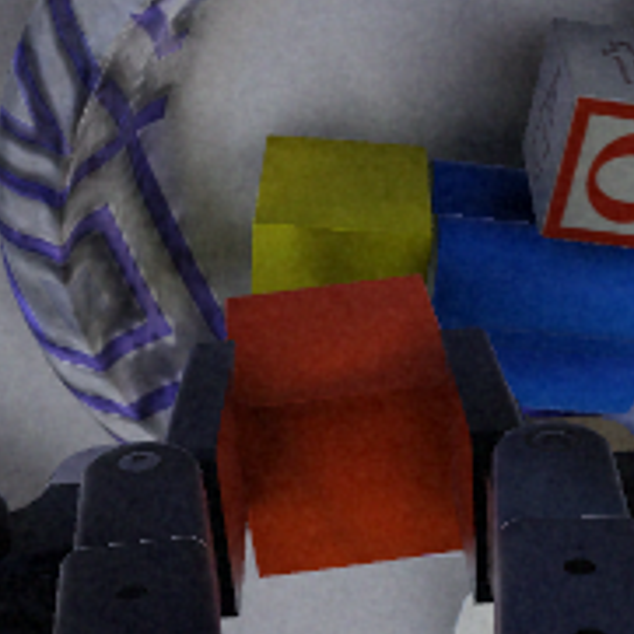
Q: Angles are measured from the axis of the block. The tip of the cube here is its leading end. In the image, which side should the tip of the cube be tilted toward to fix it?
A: Right
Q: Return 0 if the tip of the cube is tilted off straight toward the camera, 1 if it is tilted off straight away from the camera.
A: 1
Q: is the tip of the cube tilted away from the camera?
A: yes
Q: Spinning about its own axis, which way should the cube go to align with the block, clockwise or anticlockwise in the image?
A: It should go clockwise.
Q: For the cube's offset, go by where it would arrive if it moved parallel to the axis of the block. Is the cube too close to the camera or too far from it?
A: Too close
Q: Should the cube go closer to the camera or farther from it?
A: Farther
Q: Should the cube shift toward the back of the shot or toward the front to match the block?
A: Toward the back
